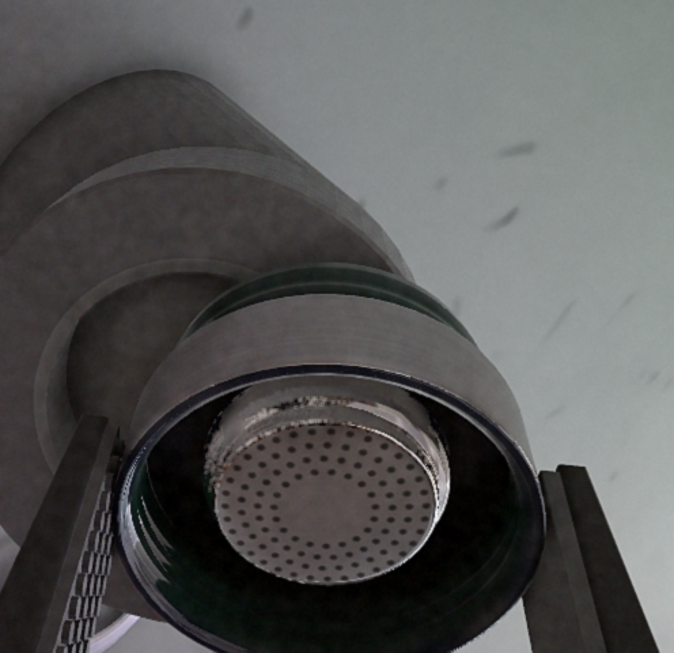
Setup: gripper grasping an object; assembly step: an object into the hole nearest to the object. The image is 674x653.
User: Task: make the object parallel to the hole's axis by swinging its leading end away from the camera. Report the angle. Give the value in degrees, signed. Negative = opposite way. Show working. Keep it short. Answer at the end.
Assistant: Leading end at (325, 397)
30 mm back along its center line: (324, 509)
If it were straight, that would be at (327, 470)
The difference has a component of 41.0 px away from the camera
At about 5.51 px/mm, that's 41.0 / 5.51 = 7.4 mm
Its rear end leans asin(7.4 / 30) = 14° that way, so its leading end points towards the camera
Answer: 14
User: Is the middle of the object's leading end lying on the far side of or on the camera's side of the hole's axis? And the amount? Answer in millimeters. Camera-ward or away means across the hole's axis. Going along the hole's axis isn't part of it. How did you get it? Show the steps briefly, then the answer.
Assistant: Leading end at (325, 397), hole at (194, 417)
Gap along the axis ≈ 9.5 mm
Pushed straight in, it lands at (325, 378)
Its miss has a component of 56.4 px towards the camera
Scale that way ≈ 4.58 px/mm
Offset = 56.4 / 4.58 = 12.3 mm
Answer: camera's side, 12.3 mm
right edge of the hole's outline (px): (344, 438)
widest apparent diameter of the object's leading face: 315 px
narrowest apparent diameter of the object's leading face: 250 px
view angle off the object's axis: 37 degrees
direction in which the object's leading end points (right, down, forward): [0.08, -0.55, 0.83]
